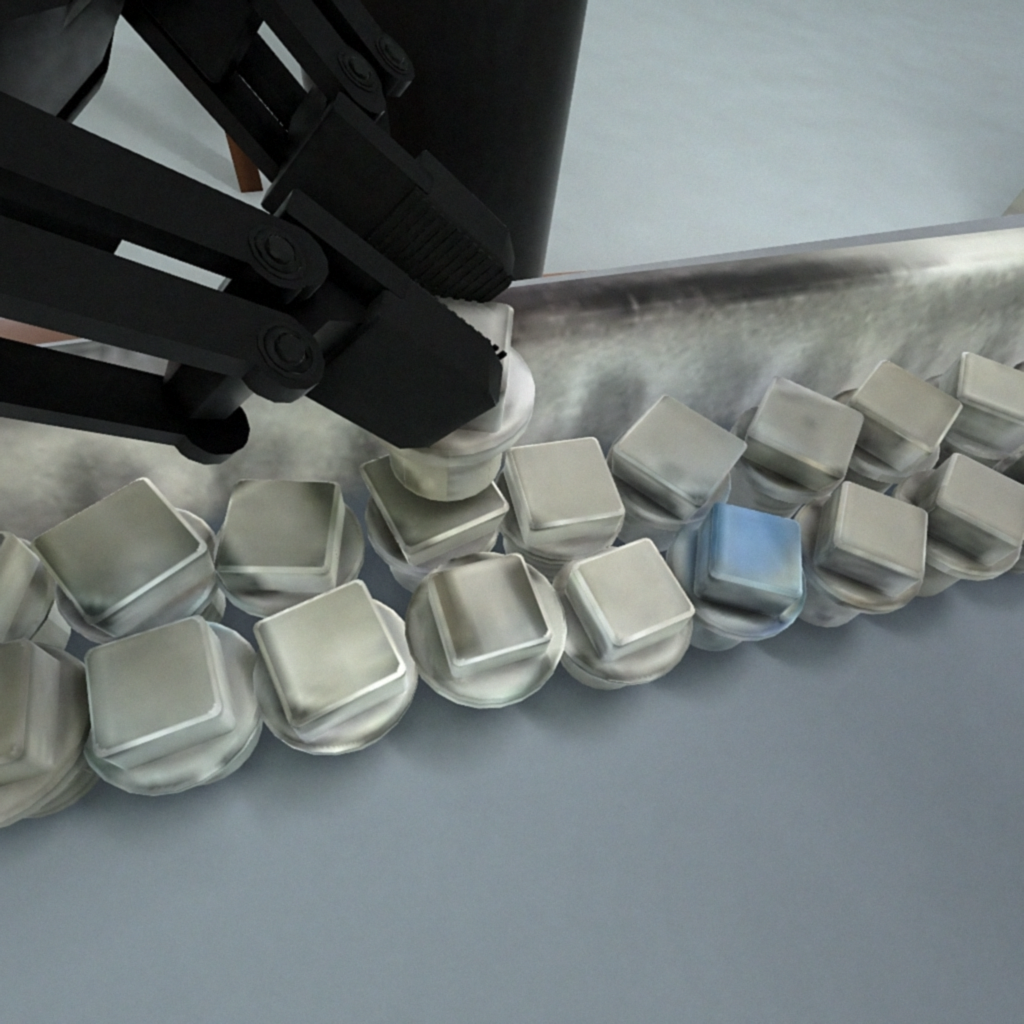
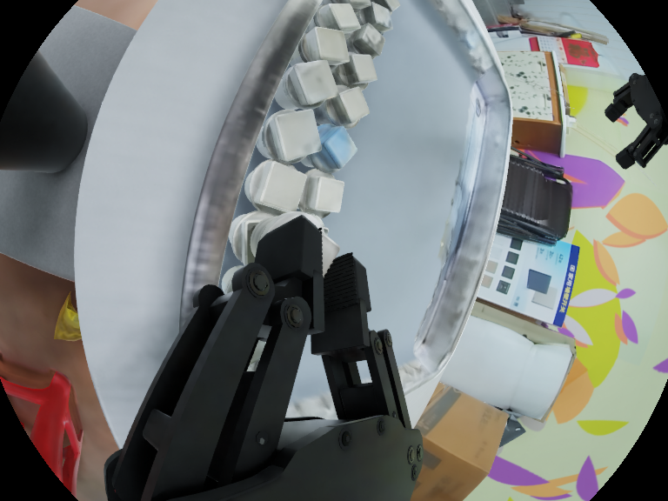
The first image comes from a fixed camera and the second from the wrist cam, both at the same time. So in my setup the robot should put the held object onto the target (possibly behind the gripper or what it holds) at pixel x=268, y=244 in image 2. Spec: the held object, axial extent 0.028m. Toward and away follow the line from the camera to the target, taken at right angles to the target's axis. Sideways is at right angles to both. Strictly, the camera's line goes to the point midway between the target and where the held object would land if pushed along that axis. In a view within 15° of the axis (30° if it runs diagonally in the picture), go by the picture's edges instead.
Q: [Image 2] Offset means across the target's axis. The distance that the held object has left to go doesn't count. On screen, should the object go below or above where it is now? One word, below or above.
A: below
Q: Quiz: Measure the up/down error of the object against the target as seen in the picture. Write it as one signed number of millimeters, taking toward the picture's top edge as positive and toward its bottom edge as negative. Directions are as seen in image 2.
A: +2.0 mm
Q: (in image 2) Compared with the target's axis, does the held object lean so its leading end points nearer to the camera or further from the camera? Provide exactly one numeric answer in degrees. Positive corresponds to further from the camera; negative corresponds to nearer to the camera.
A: 0
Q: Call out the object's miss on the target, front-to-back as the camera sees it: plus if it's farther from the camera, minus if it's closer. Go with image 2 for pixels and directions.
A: -2.5 mm
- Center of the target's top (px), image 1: x=433, y=485
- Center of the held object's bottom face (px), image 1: x=445, y=457
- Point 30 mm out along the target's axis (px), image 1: x=433, y=365
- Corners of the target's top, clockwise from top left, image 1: x=355, y=463, x=458, y=424, x=513, y=507, x=405, y=554
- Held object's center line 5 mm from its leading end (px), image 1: x=446, y=440
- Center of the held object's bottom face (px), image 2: x=271, y=240
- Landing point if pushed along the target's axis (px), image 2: x=266, y=237
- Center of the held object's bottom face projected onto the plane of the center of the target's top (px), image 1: x=445, y=474
